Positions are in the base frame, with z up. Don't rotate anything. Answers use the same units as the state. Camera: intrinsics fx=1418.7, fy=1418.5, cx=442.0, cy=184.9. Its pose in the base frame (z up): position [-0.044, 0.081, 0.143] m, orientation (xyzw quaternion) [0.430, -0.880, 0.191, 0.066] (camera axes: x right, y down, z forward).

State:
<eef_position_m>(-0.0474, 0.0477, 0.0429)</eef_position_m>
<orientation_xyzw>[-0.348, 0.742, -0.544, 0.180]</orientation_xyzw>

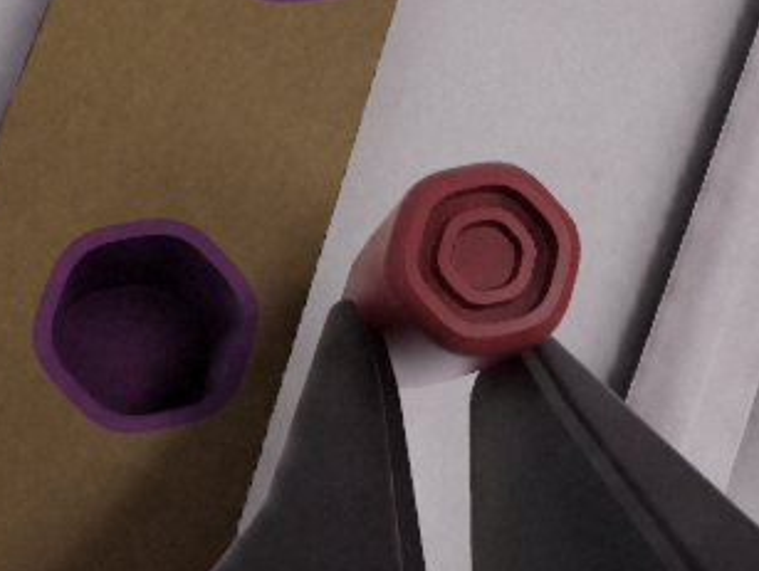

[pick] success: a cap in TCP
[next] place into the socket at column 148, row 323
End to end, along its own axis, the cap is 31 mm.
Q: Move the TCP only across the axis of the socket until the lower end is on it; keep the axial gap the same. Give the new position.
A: (-0.0353, 0.0645, 0.0429)
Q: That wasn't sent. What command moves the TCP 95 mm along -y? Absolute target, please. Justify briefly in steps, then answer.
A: Now at (-0.0474, 0.0477, 0.0429)
Move by (0.0000, -0.0950, 0.0000)
x: -0.0474 + 0.0000 = -0.0474
y: 0.0477 - 0.0950 = -0.0473
z: 0.0429 + 0.0000 = 0.0429
Answer: (-0.0474, -0.0473, 0.0429)
